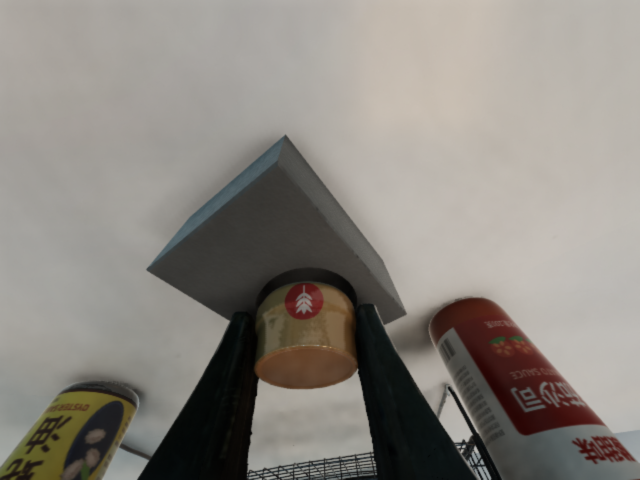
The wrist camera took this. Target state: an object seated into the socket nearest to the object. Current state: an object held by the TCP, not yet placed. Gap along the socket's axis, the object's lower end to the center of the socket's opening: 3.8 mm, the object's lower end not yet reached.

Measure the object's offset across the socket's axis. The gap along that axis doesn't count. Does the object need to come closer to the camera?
No.
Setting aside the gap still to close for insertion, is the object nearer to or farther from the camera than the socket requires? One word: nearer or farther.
nearer
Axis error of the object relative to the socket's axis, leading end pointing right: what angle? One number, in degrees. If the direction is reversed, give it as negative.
1
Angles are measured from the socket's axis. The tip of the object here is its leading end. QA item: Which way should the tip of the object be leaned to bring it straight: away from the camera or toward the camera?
The tip should be leaned 5° away from the camera.
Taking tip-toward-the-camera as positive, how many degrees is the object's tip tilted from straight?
5 degrees
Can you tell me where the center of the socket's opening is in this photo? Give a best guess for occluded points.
(307, 306)
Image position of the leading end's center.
(306, 311)
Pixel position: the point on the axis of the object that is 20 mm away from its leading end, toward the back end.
(306, 366)
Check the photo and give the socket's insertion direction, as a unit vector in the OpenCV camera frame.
[-0.06, -0.56, 0.83]
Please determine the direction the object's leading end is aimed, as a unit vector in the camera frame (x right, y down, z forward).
[-0.05, -0.63, 0.77]
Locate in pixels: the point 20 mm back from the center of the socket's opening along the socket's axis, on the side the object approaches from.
(308, 354)
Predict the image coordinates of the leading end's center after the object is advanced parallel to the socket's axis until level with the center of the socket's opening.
(306, 303)
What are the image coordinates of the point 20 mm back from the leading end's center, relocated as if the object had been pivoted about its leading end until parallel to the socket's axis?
(307, 363)
